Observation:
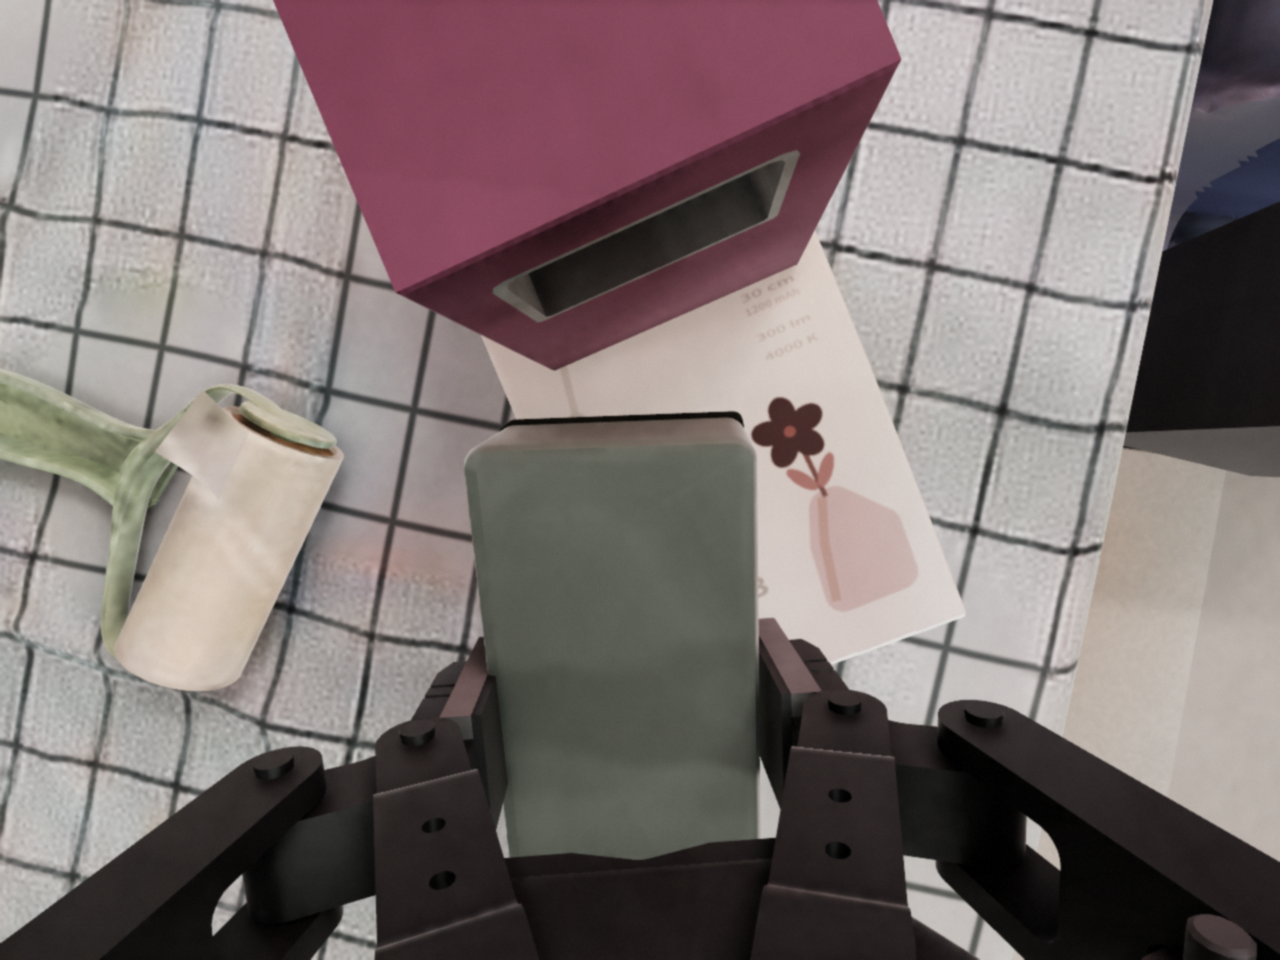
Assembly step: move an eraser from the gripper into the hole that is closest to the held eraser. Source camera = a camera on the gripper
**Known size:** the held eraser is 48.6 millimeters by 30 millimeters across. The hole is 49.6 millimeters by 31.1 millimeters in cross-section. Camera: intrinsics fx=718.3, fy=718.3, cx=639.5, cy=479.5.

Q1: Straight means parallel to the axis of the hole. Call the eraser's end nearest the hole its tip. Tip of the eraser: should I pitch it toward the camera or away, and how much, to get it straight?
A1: Away, 14°
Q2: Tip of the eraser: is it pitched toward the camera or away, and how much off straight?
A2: Toward, 14°
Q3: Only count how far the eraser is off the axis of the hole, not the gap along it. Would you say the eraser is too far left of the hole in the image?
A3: Yes
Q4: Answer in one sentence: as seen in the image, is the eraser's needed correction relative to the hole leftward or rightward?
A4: Its needed correction is rightward.
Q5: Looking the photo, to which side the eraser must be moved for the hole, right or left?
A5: Right
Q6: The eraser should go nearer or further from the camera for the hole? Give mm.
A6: Further, 2.8 mm.
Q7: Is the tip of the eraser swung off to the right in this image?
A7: Yes.
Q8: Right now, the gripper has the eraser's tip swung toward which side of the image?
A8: Right
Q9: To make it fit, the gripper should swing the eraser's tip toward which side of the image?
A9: Left
